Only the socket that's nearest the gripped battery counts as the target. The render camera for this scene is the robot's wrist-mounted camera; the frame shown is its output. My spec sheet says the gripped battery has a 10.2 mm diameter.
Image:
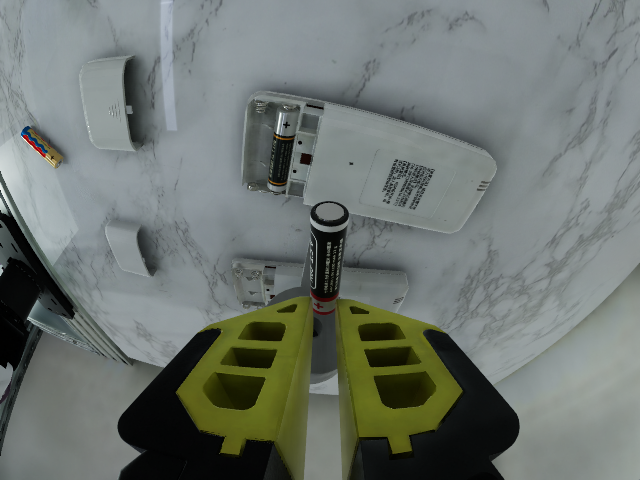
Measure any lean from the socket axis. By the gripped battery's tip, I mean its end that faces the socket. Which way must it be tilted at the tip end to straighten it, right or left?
left

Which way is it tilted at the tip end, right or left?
right

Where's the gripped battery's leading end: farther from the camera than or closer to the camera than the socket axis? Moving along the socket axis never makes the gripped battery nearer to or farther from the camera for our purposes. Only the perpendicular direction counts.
Closer

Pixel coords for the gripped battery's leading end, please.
[323, 305]

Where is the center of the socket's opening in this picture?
[310, 326]

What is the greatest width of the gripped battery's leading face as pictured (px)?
27 px

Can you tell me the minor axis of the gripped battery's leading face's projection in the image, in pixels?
22 px

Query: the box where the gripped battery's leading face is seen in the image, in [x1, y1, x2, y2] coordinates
[310, 294, 336, 317]

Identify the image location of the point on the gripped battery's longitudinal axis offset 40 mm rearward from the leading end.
[329, 224]

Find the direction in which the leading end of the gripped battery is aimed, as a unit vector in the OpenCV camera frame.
[-0.03, 0.72, 0.70]

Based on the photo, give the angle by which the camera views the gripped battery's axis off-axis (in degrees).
33°

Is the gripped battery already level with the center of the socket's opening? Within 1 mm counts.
No

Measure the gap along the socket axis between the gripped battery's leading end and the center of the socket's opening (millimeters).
28.4 mm

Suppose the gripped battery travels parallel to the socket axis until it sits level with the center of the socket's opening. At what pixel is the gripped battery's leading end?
[310, 338]

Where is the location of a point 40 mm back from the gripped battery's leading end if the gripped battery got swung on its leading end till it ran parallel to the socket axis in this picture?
[354, 227]
